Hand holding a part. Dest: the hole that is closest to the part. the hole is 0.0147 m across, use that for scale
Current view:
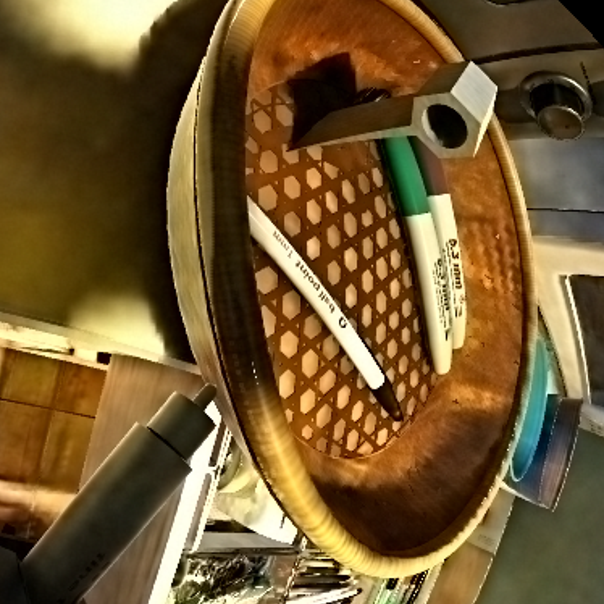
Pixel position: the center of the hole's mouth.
(444, 126)

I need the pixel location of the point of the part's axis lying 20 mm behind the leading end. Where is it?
(137, 476)

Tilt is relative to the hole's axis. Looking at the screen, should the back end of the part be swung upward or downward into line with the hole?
upward

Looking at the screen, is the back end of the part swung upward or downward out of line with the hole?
downward

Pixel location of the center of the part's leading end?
(215, 385)

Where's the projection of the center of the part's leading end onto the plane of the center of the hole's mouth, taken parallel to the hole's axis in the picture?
(420, 119)

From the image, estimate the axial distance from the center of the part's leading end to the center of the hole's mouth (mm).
112.1

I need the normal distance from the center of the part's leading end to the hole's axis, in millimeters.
7.6
